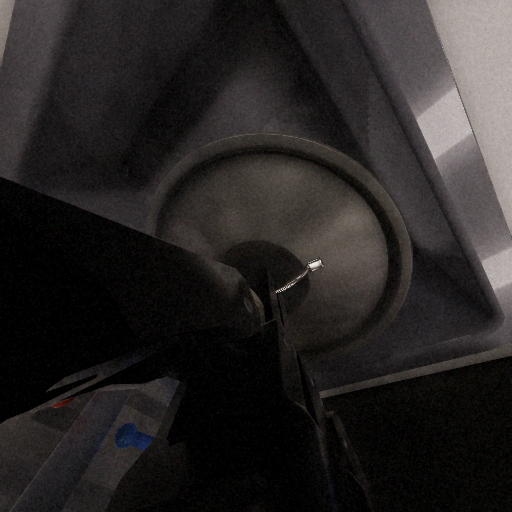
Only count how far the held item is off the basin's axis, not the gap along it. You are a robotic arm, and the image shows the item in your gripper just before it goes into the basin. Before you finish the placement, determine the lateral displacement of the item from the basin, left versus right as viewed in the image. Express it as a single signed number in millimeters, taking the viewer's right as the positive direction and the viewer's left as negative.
+2.3 mm

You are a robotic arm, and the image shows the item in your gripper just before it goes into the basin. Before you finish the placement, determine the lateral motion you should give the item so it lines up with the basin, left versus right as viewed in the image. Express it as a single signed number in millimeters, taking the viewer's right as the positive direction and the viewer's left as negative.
-2.3 mm

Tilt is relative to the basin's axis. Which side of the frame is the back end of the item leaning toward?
Left

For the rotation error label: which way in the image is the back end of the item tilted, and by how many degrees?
Left, 6.3°

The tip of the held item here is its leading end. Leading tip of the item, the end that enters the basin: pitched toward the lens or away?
Away
